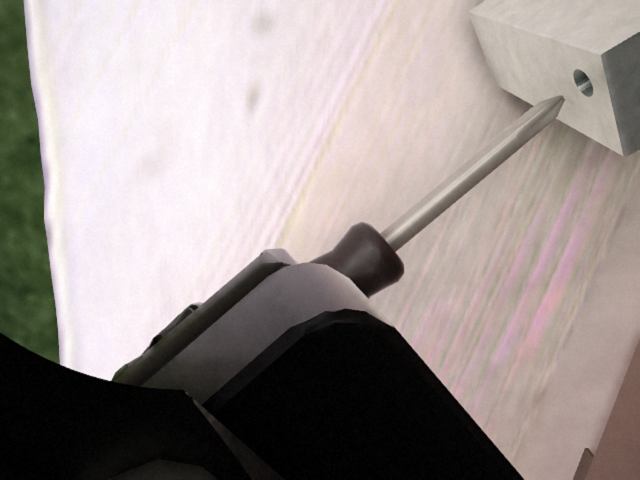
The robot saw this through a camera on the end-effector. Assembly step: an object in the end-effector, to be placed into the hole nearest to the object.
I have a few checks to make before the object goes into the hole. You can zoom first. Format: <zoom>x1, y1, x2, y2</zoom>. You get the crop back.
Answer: <zoom>410, 50, 620, 260</zoom>
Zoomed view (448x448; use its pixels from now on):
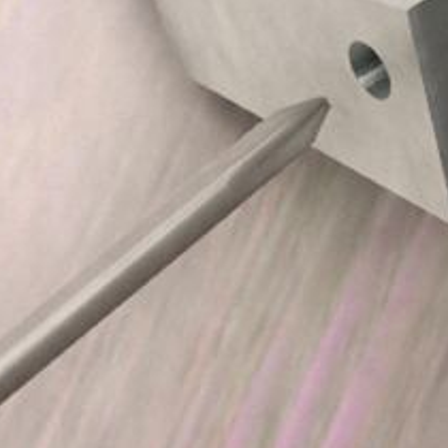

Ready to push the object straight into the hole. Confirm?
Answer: Not yet. Swing the object's back end 9.5 degrees up in the image and 7.6 degrees farther from the camera, pivoting on its leading end. Shift the object 5.4 mm closer to the camera. Then slide it straight in.

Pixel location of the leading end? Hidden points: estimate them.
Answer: (326, 99)

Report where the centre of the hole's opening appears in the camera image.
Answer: (369, 70)

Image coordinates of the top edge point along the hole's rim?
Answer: (352, 42)

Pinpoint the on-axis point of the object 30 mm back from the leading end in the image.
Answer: (74, 310)

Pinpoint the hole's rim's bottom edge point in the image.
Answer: (386, 99)

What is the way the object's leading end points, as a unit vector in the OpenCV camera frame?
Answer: [0.77, -0.64, -0.02]

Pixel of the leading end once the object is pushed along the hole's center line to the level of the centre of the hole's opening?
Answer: (347, 87)

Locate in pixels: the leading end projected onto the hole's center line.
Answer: (347, 83)

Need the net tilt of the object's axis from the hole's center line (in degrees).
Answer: 12.2 degrees
